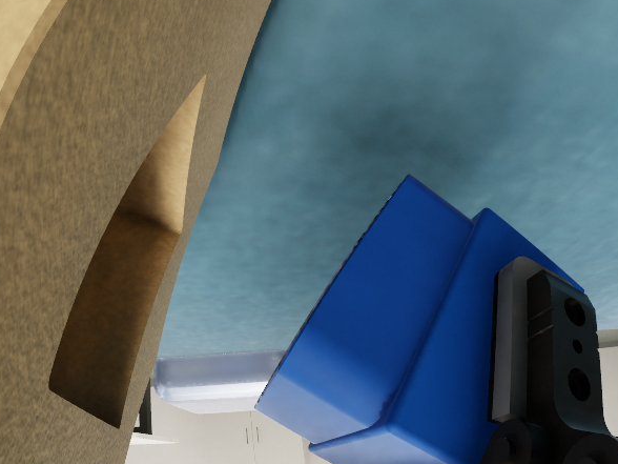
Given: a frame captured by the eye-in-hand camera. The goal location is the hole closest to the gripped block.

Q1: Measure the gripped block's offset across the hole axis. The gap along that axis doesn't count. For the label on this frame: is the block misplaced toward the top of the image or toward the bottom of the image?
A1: Top
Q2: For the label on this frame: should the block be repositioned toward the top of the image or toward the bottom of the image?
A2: Bottom
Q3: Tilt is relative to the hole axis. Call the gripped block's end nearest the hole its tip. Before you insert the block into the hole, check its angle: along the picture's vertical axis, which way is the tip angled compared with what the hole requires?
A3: Up
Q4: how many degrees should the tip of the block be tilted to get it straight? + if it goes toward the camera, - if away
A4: +11°
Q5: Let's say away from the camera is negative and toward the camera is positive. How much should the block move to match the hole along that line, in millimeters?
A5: +6.6 mm
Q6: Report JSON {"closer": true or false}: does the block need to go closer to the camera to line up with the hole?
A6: {"closer": true}
